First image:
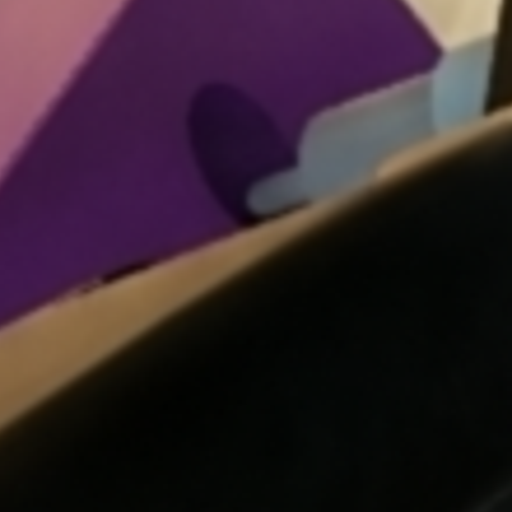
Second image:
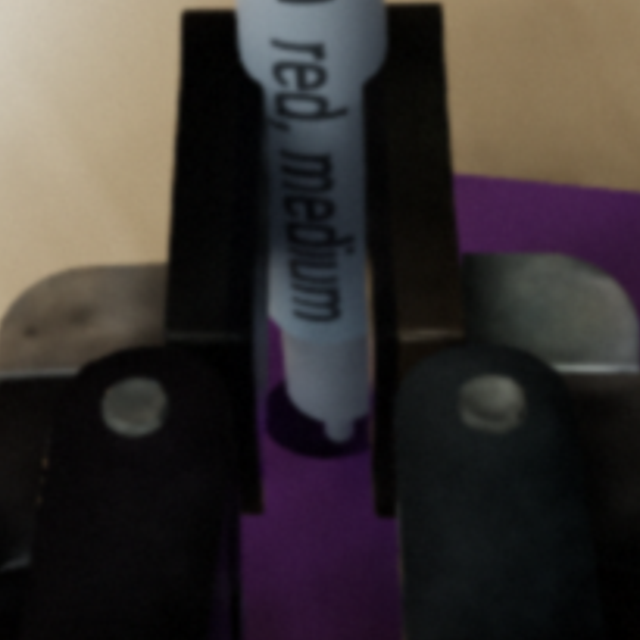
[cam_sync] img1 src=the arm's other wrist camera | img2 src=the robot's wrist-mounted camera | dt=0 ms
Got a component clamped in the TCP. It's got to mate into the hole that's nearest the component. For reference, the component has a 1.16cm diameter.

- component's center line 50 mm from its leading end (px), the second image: (316, 76)
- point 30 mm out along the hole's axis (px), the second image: (305, 155)
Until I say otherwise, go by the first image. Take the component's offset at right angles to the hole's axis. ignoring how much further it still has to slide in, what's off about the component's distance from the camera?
it's too close
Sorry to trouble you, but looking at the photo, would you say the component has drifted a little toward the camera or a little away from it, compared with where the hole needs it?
toward
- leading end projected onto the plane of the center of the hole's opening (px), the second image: (340, 437)
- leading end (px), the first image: (251, 202)
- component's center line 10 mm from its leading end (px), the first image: (350, 167)
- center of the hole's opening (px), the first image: (247, 160)
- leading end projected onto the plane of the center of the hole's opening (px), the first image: (249, 203)
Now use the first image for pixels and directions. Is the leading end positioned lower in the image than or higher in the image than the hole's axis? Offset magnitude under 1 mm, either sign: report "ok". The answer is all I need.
lower
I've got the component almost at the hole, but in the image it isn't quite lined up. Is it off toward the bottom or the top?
bottom
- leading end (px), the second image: (340, 436)
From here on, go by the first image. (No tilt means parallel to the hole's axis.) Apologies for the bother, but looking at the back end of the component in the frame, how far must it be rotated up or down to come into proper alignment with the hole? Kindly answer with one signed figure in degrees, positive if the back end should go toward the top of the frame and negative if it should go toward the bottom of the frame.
+10°
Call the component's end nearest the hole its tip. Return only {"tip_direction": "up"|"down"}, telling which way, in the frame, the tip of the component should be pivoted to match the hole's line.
{"tip_direction": "down"}
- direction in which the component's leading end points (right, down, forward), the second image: [0.11, 0.66, 0.75]
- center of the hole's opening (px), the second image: (332, 410)
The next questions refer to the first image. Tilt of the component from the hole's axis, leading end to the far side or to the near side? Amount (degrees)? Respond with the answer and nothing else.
far side, 11°
